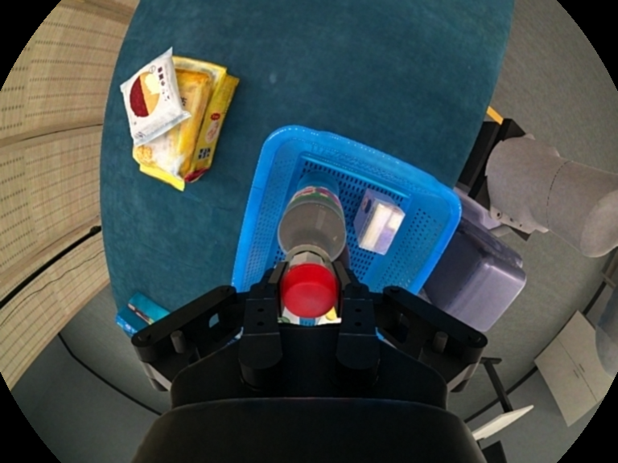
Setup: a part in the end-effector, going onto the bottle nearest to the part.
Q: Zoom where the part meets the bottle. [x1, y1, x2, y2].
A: [260, 210, 360, 310]
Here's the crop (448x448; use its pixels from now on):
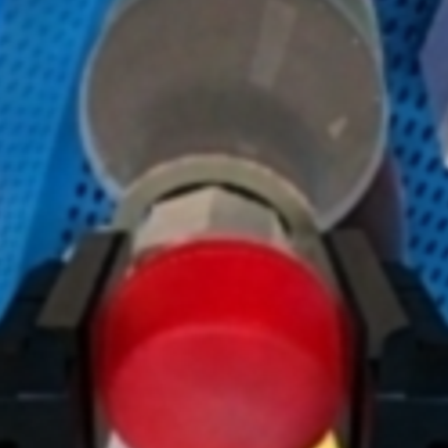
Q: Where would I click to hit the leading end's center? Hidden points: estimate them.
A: (222, 332)
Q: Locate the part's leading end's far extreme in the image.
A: (210, 415)
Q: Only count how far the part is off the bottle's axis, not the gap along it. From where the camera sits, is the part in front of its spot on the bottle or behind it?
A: in front
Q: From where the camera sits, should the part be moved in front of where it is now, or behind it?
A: behind
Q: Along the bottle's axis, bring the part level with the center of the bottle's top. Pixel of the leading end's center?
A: (227, 285)
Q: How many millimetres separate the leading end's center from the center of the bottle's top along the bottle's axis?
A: 11 mm
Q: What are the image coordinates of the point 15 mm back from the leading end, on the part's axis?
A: (222, 407)
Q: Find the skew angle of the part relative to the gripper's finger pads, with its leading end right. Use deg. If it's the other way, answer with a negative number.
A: 0
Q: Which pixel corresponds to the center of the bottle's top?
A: (206, 303)
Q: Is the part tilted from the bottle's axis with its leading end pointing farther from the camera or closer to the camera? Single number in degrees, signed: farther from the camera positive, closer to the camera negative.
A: 0
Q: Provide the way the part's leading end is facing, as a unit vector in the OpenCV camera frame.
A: [0.00, -0.43, 0.90]
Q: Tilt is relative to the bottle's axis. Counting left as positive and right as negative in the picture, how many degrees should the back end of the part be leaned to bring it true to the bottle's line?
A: 4°
